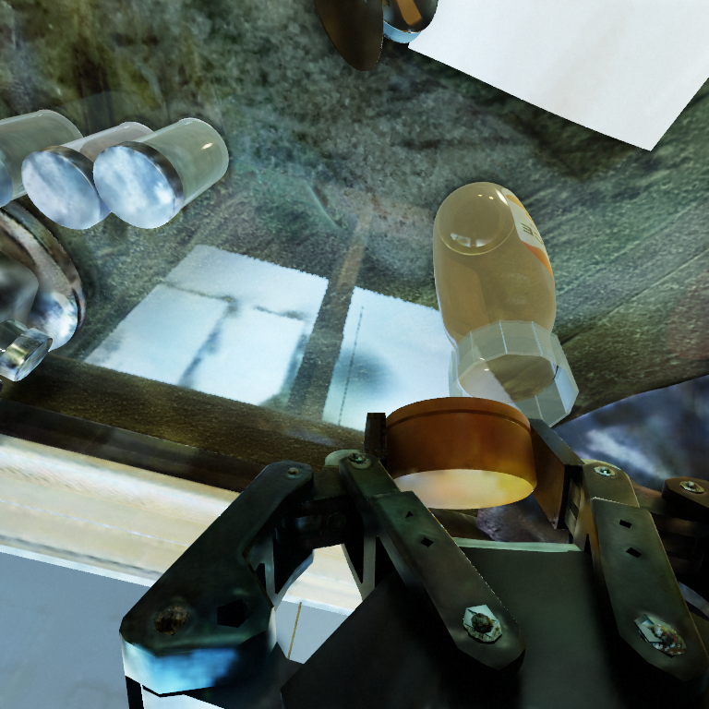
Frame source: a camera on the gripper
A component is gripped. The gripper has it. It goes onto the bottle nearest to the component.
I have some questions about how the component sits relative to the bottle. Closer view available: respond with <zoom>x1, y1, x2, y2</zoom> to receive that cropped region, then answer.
<zoom>260, 200, 620, 560</zoom>
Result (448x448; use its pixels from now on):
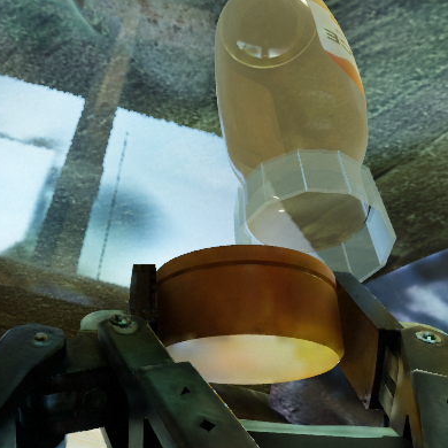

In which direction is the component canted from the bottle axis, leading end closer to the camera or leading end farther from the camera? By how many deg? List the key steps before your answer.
Leading end at (239, 283)
20 mm back along its center line: (243, 349)
If it were straight, that would be at (242, 339)
The difference has a component of 13.0 px farther from the camera
At about 2.2 px/mm, that's 13.0 / 2.2 = 5.9 mm
Its tail end leans asin(5.9 / 20) = 17° that way, so its leading end points closer to the camera
Answer: closer, 17 degrees

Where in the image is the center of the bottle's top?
(312, 246)

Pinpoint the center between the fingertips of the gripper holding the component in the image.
(234, 291)

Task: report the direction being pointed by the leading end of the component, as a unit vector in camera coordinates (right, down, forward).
[0.06, -0.83, 0.55]

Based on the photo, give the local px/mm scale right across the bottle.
3.3

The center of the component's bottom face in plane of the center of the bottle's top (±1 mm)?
no

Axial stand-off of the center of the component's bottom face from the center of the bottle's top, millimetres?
15.3 mm

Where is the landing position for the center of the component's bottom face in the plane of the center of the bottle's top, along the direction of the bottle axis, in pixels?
(237, 248)
